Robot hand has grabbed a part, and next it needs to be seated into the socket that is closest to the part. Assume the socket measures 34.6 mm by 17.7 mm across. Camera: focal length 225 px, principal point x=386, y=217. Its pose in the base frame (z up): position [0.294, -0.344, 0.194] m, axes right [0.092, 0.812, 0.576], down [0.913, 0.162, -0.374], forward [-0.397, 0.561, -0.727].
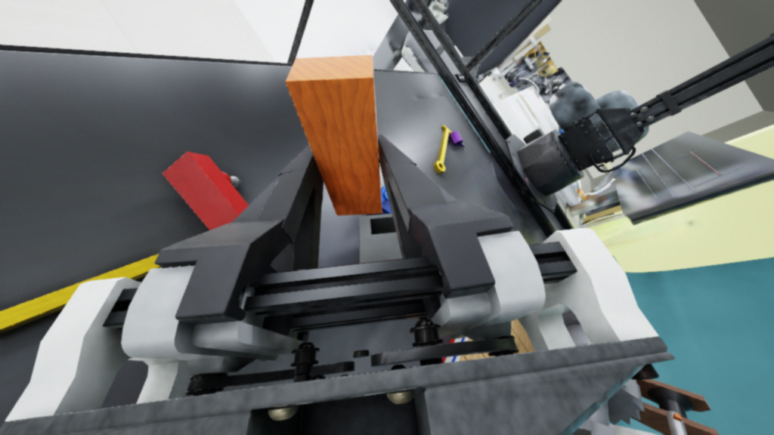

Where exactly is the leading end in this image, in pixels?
x=359, y=209
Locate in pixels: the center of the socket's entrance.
x=390, y=224
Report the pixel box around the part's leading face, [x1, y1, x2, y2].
[337, 202, 382, 216]
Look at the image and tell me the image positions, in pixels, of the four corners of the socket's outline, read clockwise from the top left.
x=369, y=218, x=409, y=215, x=412, y=230, x=370, y=234
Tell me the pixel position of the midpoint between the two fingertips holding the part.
x=350, y=152
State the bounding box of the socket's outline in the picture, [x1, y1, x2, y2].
[369, 215, 412, 234]
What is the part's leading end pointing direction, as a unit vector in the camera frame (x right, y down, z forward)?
[0.02, 0.57, 0.82]
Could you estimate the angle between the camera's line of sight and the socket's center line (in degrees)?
42
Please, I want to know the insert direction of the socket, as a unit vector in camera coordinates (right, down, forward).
[0.03, 0.69, 0.72]
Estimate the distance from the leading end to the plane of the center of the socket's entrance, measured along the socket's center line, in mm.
37
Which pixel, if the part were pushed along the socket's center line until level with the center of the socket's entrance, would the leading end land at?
x=365, y=242
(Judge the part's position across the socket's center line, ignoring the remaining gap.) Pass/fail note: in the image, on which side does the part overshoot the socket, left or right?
Left
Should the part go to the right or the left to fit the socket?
It should go to the right.
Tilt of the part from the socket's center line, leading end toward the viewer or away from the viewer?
away
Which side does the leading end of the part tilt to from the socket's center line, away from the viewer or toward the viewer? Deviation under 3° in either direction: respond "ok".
away
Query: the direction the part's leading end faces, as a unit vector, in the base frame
[0.20, 0.57, -0.80]
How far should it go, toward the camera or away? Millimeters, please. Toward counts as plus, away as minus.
-16 mm
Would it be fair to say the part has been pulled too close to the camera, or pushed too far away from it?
pulled
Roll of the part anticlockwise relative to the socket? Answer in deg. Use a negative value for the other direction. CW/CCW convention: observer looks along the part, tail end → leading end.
-3
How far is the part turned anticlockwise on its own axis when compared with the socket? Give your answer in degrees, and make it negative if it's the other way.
-3
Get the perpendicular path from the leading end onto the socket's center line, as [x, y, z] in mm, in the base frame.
[-15.3, 21.3, 8.1]
